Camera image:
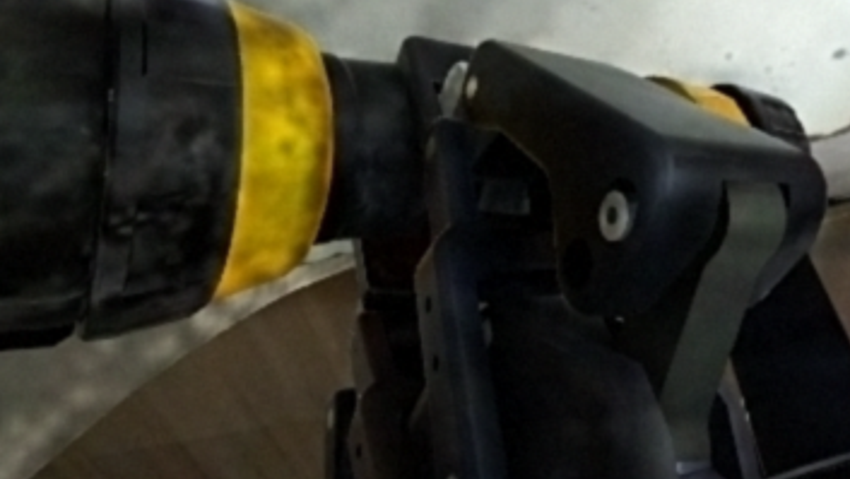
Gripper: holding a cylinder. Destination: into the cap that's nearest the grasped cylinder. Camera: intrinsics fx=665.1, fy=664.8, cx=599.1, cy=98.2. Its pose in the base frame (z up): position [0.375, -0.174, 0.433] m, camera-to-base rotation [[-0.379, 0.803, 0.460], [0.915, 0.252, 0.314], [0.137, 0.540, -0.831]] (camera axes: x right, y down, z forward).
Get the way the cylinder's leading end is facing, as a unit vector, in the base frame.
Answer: [0.06, 0.91, -0.41]

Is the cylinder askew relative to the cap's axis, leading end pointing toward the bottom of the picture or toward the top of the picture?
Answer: up

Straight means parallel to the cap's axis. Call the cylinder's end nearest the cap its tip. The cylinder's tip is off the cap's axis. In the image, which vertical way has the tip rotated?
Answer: Up

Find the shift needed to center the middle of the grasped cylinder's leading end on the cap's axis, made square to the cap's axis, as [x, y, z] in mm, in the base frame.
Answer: [1.4, -0.4, -1.9]

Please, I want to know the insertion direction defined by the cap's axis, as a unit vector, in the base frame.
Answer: [0.00, 0.98, -0.21]

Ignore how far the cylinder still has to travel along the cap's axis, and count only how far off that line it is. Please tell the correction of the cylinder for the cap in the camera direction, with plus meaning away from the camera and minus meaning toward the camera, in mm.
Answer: +2 mm

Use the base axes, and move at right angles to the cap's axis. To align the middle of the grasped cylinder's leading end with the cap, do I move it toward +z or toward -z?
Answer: -z

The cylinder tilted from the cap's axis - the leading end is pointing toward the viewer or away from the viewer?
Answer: away

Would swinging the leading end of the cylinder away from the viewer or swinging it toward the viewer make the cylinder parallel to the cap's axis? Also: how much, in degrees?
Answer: toward, 12 deg
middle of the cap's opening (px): (714, 154)
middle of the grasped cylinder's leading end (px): (700, 152)
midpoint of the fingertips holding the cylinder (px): (413, 121)
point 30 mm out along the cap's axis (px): (645, 145)
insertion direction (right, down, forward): [0.87, 0.14, 0.48]
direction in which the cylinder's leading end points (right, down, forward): [0.75, 0.06, 0.65]
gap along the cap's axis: 8 mm
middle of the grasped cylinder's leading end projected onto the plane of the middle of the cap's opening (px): (718, 154)
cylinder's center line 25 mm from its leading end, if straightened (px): (641, 145)
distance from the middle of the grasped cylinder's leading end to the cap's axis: 2 mm
